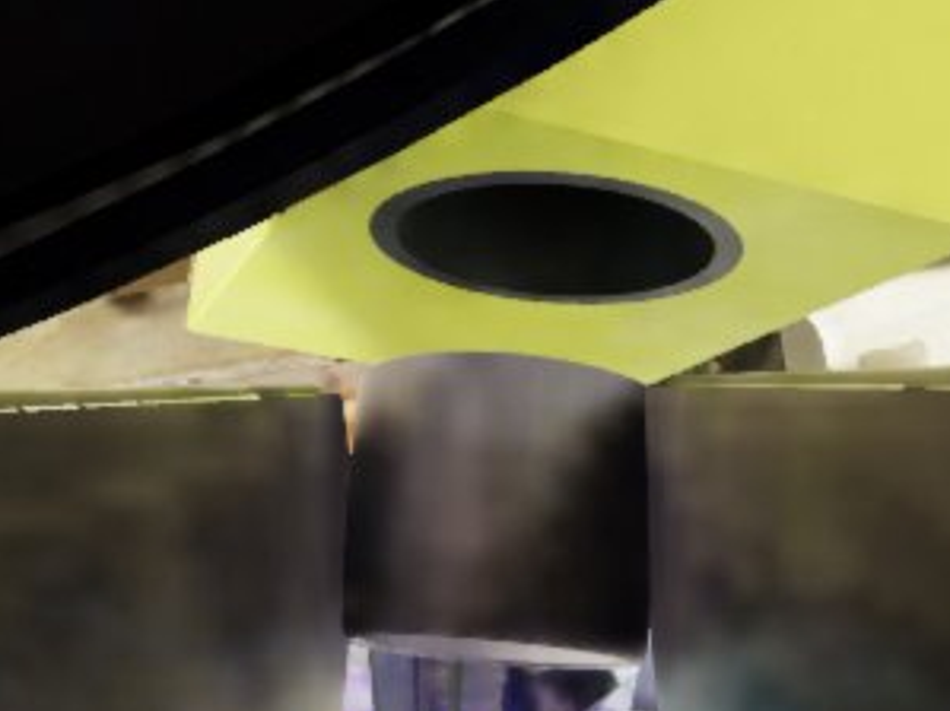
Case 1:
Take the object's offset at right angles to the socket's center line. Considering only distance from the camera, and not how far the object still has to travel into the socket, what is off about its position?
It is too far from the camera

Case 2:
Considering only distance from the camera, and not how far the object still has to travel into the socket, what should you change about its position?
Move it closer to the camera

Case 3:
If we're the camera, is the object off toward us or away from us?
away from us

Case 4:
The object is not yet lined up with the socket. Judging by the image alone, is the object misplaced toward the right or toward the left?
Toward the left

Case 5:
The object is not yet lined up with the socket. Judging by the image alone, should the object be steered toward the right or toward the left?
Toward the right
